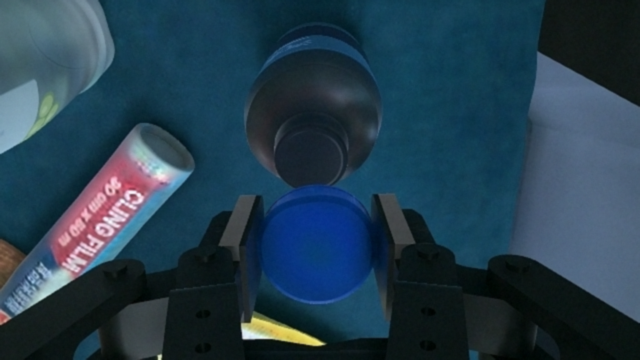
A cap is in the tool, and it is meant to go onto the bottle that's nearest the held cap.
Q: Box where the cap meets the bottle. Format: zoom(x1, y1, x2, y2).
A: zoom(200, 80, 480, 360)
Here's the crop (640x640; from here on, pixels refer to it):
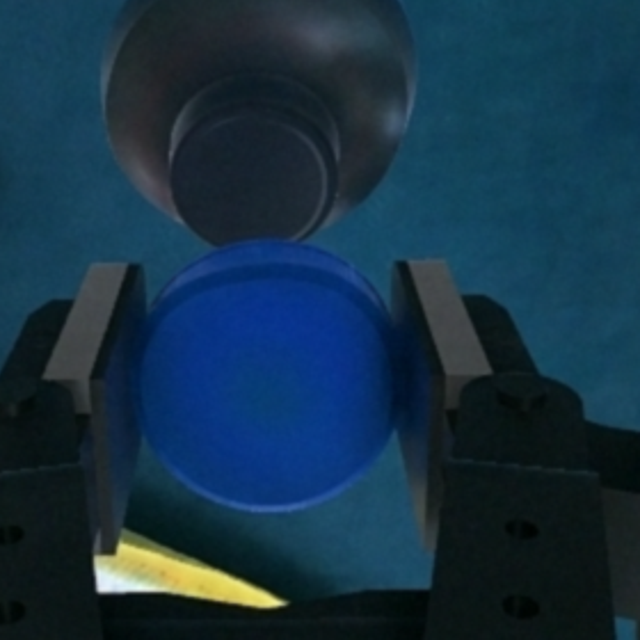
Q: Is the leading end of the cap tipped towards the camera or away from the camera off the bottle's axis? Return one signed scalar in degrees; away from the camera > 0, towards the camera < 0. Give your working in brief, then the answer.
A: Leading end at [268, 356]
10 mm back along its center line: [269, 377]
If it were straight, that would be at [268, 399]
The difference has a component of 19.6 px towards the camera
At about 6.58 px/mm, that's 19.6 / 6.58 = 3.0 mm
Its back end leans asin(3.0 / 10) = 17° that way, so its leading end points away from the camera
So: 17
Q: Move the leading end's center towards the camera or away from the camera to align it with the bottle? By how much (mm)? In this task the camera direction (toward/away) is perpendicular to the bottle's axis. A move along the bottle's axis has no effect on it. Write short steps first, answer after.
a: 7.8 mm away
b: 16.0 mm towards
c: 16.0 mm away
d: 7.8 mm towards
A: Leading end at [268, 356], bottle at [254, 186]
Gap along the axis ≈ 38.1 mm
Pushed straight on, it lands at [267, 230]
Its miss has a component of 43.4 px away from the camera
Scale that way ≈ 5.54 px/mm
Offset = 43.4 / 5.54 = 7.8 mm
So: d
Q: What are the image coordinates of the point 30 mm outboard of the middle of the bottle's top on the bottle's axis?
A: [252, 276]
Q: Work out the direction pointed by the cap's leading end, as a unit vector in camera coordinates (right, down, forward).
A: [-0.02, -0.16, 0.99]
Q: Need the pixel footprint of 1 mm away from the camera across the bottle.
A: 5.6
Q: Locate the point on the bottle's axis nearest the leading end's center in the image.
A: [252, 305]
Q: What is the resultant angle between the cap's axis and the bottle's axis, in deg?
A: 17
